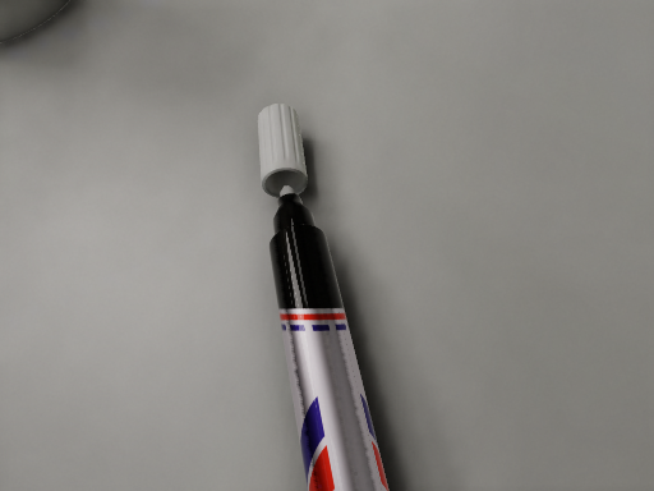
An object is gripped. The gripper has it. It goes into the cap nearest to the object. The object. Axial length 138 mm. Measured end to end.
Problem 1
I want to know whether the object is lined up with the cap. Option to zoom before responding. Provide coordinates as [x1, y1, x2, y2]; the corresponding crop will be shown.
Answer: [170, 150, 350, 330]
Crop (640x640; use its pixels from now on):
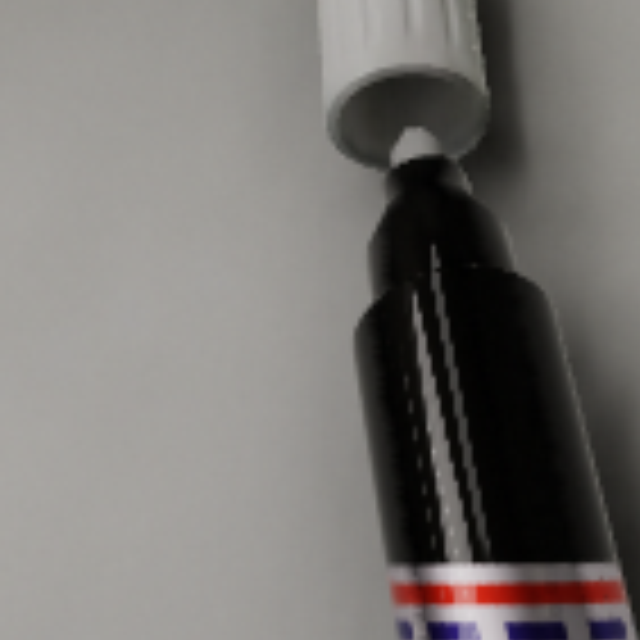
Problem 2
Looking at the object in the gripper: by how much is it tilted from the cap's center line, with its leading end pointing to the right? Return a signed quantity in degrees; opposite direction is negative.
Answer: -4
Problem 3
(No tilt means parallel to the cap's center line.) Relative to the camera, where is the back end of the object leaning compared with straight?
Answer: Toward the camera
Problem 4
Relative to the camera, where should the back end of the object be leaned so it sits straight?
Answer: Away from the camera
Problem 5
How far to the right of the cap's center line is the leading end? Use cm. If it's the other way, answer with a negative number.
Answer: 0.03
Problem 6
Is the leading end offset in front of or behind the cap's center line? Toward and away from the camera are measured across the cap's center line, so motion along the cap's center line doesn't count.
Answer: In front
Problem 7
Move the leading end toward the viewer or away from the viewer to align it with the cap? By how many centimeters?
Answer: 0.27 cm away
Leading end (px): (413, 131)
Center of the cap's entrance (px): (408, 122)
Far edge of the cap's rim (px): (413, 168)
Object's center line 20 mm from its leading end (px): (452, 321)
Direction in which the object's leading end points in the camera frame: [-0.19, -0.76, 0.62]
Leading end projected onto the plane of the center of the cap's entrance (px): (410, 99)
